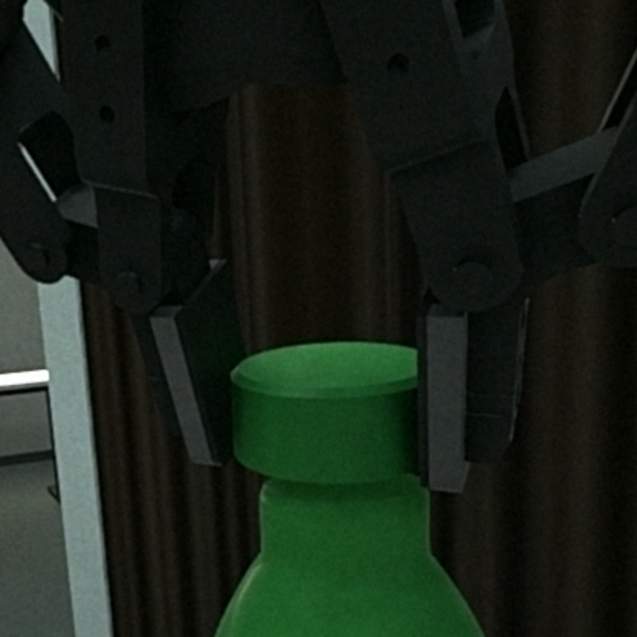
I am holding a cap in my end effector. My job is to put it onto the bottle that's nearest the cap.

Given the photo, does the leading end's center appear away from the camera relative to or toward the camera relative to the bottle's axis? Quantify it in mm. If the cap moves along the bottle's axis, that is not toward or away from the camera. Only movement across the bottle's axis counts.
Toward, 1.4 mm
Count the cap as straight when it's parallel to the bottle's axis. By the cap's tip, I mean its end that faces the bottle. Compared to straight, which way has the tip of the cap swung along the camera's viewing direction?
Away from the camera
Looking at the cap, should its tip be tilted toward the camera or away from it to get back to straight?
toward
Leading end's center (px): [332, 446]
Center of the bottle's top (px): [341, 483]
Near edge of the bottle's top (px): [342, 504]
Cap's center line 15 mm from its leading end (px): [332, 375]
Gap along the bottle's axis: 8.2 mm
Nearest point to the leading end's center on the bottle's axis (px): [340, 444]
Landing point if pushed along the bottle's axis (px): [333, 485]
